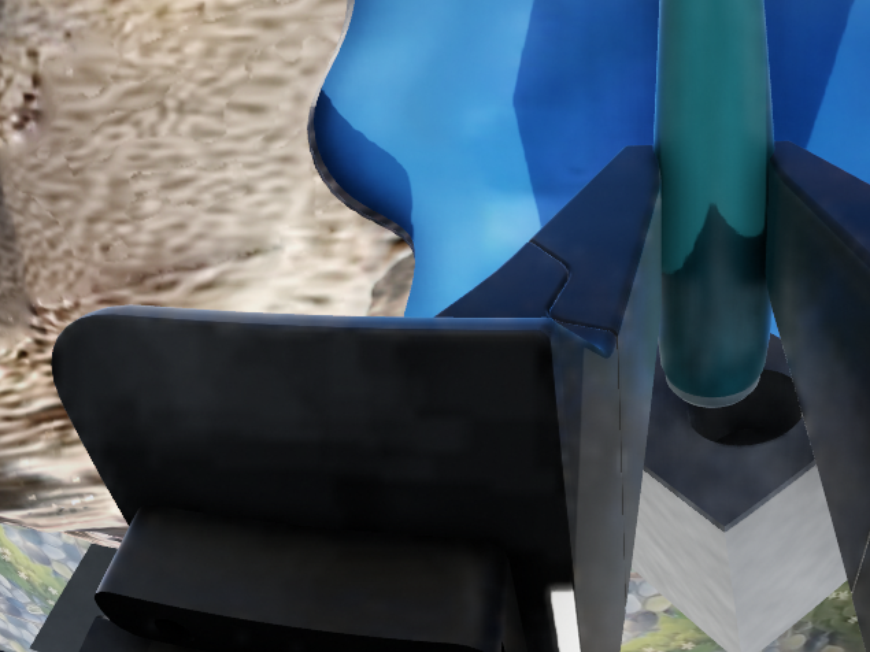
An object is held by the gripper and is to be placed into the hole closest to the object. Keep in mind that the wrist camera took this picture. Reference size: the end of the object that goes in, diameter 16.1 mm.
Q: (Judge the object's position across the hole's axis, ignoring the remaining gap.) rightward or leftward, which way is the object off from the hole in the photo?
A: leftward
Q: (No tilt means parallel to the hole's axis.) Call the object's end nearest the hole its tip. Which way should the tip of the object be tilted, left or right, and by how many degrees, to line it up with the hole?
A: Right, 7 degrees
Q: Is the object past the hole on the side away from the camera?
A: Yes
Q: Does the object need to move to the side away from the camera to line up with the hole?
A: No
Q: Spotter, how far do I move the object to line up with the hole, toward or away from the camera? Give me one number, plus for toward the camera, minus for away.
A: +2 mm
